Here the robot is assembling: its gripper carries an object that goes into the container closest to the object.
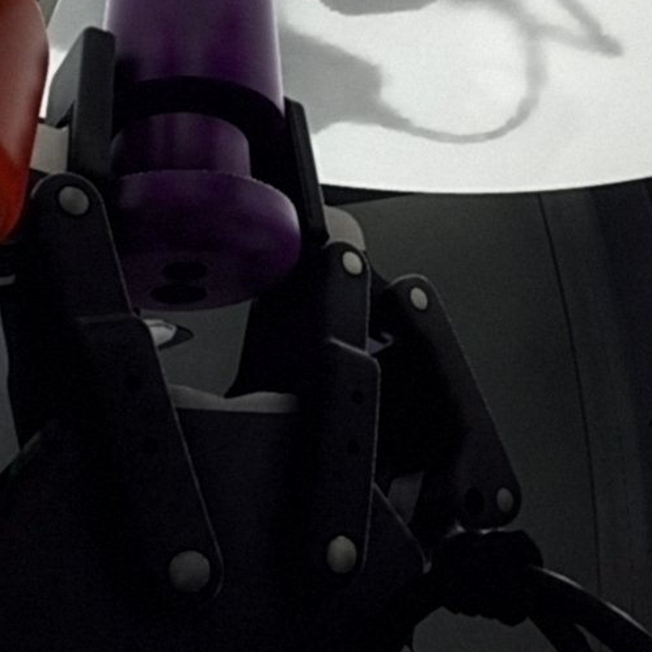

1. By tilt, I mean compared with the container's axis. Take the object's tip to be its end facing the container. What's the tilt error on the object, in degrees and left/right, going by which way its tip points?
2° left

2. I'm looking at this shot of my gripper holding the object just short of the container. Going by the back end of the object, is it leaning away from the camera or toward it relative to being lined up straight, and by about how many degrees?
Toward the camera, 3°

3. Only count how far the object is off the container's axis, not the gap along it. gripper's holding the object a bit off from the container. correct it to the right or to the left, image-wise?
to the right

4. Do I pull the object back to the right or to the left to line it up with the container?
right

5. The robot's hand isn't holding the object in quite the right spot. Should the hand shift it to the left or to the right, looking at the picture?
It should shift it to the right.

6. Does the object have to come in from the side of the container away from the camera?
No
